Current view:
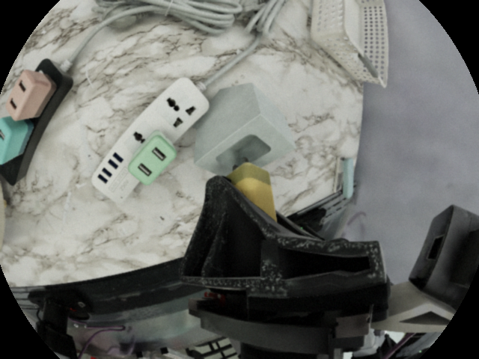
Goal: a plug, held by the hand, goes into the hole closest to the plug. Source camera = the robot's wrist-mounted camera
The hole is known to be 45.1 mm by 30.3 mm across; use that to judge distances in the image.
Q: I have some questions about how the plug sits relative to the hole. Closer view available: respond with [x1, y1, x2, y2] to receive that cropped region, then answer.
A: [200, 110, 300, 210]
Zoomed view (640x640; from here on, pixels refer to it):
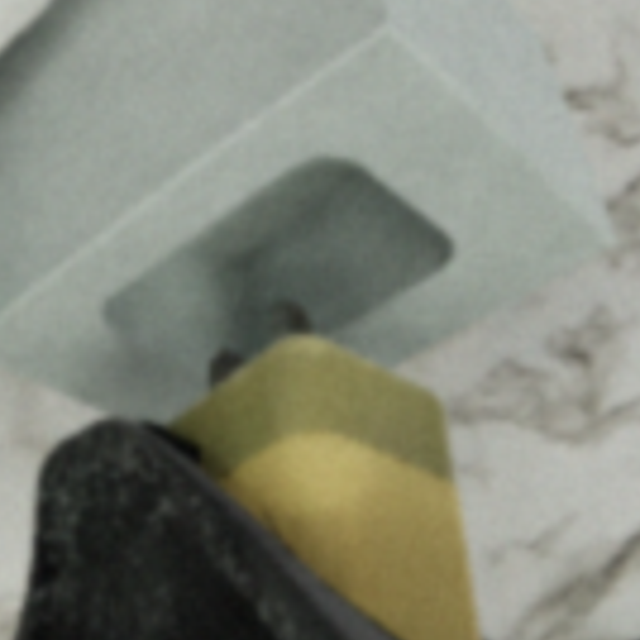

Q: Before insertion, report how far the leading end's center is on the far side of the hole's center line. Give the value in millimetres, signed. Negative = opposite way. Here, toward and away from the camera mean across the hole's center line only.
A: -0.7

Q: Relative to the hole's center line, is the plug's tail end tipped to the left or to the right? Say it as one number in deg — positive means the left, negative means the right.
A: 2

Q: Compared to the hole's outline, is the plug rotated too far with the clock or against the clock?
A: against

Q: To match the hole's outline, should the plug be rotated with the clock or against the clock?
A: with

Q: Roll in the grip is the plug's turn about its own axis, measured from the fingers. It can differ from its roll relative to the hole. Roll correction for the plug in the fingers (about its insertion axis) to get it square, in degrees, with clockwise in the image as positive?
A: 8°

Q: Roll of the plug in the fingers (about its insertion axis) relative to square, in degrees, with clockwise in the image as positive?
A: -8°

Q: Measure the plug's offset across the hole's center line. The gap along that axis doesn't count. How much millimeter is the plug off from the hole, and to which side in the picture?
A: 2.9 mm to the left

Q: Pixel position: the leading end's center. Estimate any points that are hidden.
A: (258, 331)

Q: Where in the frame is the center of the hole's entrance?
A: (275, 283)

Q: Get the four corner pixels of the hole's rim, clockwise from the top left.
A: (84, 316), (329, 141), (470, 253), (233, 392)

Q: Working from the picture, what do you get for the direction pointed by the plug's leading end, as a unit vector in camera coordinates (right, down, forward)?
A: [-0.05, -0.85, 0.52]

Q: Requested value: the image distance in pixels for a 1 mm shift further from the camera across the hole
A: 4.6

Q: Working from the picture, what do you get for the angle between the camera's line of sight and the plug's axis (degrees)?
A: 53°

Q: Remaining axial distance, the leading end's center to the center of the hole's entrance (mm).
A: 8.3 mm

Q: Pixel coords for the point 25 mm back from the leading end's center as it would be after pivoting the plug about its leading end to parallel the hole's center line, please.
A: (275, 497)

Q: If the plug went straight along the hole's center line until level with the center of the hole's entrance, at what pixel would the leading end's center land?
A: (253, 282)

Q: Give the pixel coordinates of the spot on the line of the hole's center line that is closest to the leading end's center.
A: (280, 331)
